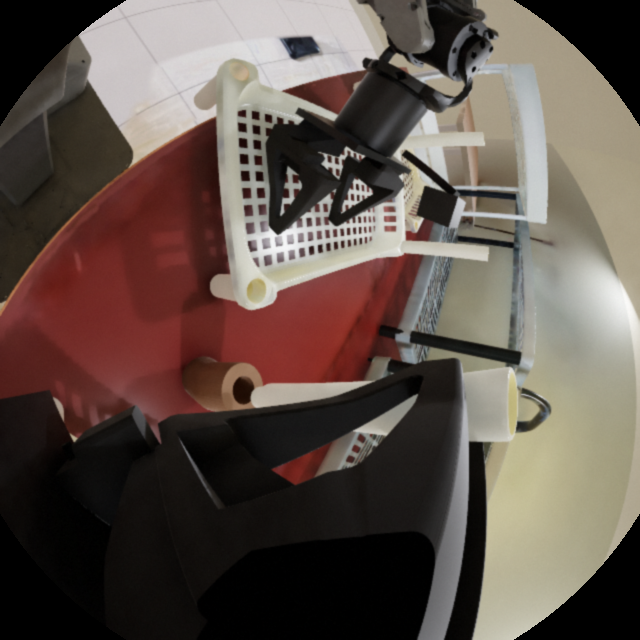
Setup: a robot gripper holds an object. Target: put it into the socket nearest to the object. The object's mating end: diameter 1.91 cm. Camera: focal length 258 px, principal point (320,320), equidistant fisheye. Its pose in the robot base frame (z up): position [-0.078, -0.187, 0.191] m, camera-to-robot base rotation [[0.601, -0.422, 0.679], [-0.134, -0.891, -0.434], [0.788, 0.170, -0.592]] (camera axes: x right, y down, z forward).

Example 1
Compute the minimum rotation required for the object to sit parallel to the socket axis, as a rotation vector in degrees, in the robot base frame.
[12, 13, -5]

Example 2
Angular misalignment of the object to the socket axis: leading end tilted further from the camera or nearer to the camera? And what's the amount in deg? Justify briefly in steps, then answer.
If it were straight, the object would be seen about 45° from end-on
It's seen about 26° from end-on
Its back end leans 45 - 26 = 19° nearer to the camera, so its leading end points further from the camera
=> 19° further

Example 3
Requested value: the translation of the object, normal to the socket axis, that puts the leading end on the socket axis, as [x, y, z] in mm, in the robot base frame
[2.7, 2.3, -1.1]

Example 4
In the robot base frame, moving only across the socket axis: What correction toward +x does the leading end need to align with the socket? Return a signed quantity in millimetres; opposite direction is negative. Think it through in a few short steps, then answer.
Move toward the bottom of the picture ≈ -3.7 mm, along [-0.65, -0.70, 0.29]
Move further from the camera ≈ 0.4 mm, along [0.73, -0.68, 0.00]
x: -3.7 × -0.65 + 0.4 × 0.73 = 2.7 mm
=> 2.7

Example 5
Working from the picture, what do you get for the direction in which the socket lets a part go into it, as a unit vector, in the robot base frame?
[-0.19, -0.21, -0.96]

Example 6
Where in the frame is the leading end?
(260,397)

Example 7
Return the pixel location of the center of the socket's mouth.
(243,390)

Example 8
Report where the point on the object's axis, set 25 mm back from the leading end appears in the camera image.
(280,400)

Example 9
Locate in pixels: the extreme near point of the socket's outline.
(232,388)

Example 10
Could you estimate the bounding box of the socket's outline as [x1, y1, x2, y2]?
[232, 375, 254, 404]

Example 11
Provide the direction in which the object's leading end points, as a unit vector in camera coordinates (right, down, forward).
[-0.63, 0.20, 0.75]

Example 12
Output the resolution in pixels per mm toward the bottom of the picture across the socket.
1.4

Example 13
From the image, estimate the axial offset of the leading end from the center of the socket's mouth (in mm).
18.3

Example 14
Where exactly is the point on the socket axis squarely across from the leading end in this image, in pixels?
(261,392)

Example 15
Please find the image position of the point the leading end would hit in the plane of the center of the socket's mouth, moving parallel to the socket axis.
(242,395)

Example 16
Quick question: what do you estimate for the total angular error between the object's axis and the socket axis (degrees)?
19
